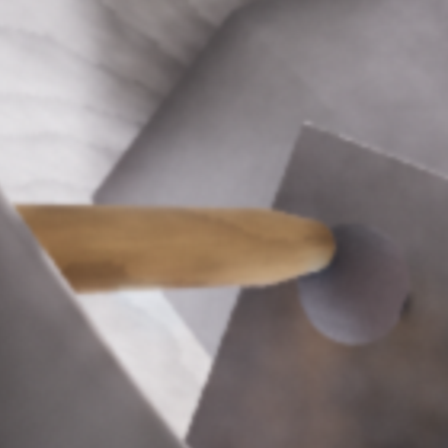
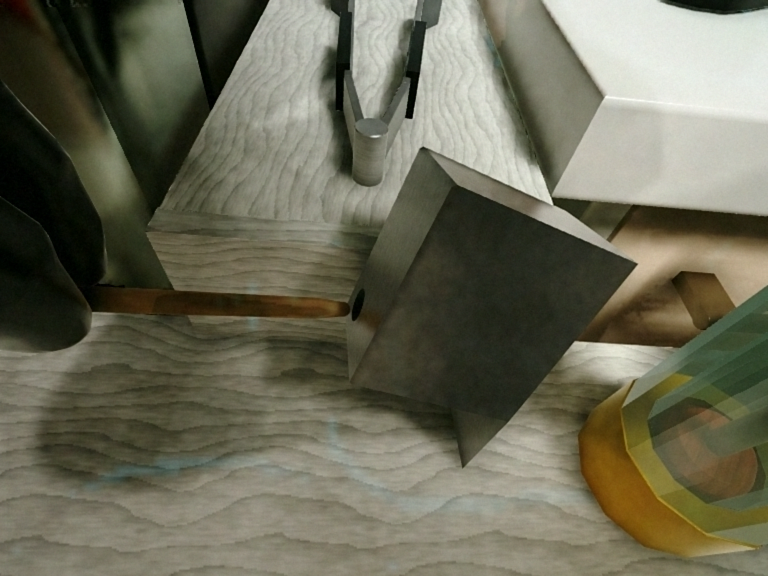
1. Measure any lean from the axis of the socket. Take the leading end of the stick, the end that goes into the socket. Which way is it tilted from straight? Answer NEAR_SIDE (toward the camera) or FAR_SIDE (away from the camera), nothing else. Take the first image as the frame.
NEAR_SIDE

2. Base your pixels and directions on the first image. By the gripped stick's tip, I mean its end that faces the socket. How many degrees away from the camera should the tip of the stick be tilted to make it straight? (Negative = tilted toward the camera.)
9°

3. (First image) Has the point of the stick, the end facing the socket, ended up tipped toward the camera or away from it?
Toward the camera

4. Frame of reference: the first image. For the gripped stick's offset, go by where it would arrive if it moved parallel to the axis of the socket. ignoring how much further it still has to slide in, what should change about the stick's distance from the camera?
make it closer

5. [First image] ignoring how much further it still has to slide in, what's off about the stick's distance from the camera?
it's too far

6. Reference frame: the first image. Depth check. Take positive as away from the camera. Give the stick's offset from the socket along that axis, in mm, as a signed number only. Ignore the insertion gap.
+2.9

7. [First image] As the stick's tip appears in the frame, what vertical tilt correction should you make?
Tip tilted down

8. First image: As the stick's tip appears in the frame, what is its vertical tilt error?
Tip tilted up

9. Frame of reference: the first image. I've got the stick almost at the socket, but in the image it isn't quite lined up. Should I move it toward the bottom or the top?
bottom

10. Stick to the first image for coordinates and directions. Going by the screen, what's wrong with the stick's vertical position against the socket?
It's high
